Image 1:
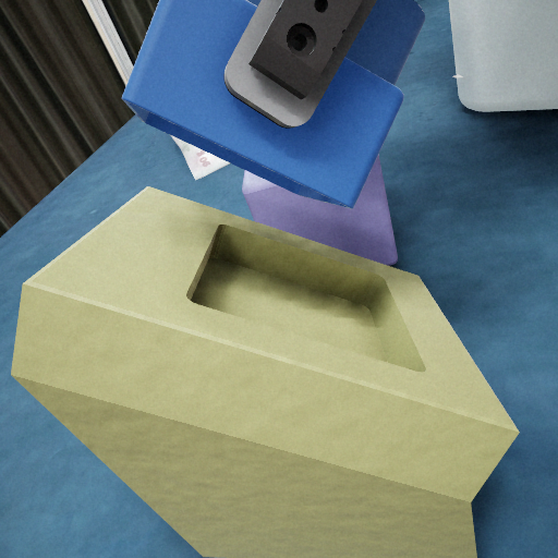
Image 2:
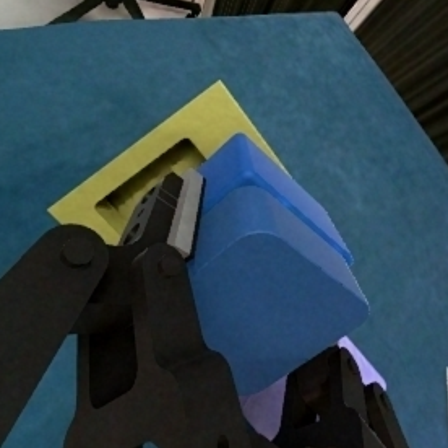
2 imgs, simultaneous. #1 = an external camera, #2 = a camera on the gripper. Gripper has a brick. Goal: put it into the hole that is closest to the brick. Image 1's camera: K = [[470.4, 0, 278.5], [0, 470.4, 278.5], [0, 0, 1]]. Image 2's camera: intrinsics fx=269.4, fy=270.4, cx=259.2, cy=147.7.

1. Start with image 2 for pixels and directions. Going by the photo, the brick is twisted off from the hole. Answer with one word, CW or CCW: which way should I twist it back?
CW
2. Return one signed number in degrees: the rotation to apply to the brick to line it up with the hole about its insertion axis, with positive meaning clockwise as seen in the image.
8
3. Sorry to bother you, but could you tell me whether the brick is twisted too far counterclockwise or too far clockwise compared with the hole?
Counterclockwise
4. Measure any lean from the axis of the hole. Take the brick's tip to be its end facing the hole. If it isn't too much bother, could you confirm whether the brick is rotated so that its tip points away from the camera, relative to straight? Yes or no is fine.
No
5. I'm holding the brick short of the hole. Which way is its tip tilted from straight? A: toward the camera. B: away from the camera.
A
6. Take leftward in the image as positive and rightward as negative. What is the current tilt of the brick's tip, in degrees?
7°
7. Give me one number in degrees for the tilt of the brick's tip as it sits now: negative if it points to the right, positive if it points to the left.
+7°
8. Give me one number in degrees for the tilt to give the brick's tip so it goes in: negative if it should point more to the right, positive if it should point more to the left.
-7°
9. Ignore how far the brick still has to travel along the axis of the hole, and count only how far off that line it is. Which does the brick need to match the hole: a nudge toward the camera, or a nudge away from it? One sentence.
It needs a nudge away from the camera.
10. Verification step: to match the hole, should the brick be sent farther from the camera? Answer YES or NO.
YES
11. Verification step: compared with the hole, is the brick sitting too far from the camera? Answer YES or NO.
NO
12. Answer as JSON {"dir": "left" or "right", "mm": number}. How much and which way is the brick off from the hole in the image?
{"dir": "right", "mm": 30.4}
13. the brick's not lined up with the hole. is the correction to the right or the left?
to the left
